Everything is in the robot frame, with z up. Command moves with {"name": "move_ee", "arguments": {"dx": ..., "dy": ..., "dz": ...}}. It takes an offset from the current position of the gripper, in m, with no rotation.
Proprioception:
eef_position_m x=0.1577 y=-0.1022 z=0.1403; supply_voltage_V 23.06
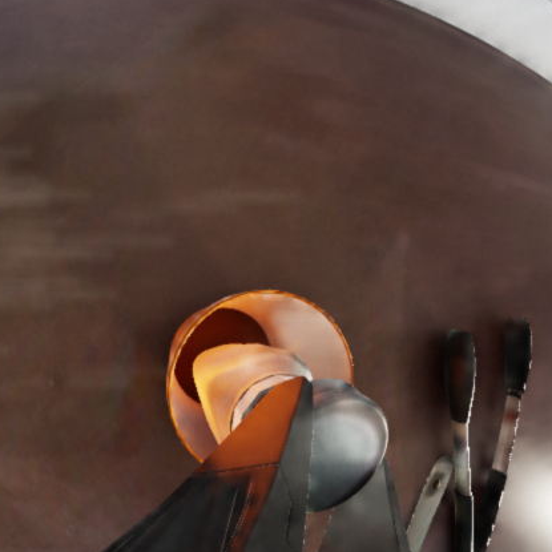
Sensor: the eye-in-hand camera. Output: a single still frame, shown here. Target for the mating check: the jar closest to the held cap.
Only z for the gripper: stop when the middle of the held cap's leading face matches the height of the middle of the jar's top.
{"name": "move_ee", "arguments": {"dx": 0.0000, "dy": 0.0000, "dz": -0.0104}}
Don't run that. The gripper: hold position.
{"name": "move_ee", "arguments": {"dx": 0.0000, "dy": 0.0000, "dz": 0.0000}}
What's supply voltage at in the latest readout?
23.06 V
